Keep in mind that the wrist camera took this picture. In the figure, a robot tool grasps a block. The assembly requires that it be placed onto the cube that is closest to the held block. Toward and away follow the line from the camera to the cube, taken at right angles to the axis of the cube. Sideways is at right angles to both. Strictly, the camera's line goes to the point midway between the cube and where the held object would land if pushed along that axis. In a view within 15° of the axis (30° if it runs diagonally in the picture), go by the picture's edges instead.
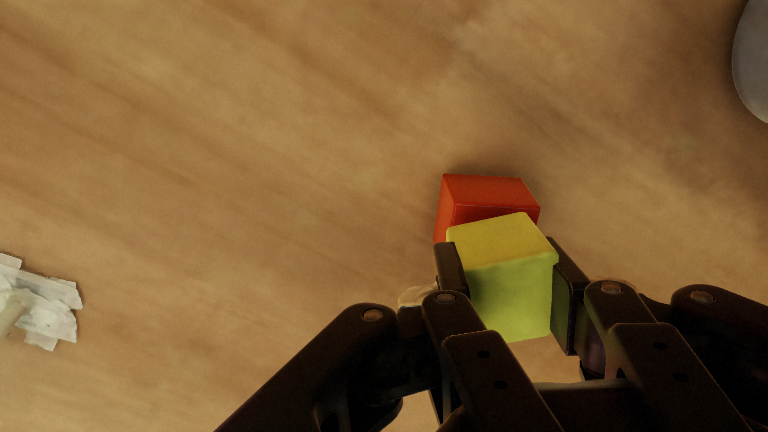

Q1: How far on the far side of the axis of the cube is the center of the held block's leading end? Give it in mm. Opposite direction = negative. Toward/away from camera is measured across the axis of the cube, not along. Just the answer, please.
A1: -2.8

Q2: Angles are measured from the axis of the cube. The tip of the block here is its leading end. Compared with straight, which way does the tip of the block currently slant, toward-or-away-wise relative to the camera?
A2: Away from the camera

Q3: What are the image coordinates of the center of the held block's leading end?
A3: [485, 255]

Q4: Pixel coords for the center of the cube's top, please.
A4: [490, 243]

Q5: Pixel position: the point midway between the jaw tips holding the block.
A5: [491, 265]

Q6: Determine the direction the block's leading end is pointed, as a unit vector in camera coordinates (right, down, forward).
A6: [0.00, -0.35, 0.94]

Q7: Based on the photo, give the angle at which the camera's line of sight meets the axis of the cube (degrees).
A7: 34°

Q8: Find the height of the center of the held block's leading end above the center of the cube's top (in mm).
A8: 9.6 mm

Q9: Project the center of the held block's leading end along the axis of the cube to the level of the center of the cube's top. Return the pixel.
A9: [479, 241]
